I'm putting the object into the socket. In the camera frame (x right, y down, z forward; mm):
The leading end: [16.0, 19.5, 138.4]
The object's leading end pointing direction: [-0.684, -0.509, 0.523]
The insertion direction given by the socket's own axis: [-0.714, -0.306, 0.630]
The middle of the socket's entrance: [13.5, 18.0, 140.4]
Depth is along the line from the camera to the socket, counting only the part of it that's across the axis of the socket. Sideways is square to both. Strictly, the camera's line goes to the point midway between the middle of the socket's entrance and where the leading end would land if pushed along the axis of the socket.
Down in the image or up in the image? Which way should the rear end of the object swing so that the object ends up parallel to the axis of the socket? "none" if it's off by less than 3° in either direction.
Up
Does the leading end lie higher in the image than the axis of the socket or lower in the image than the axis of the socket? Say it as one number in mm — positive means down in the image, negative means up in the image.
0
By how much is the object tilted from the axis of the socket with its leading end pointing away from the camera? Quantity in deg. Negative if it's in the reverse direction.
-8
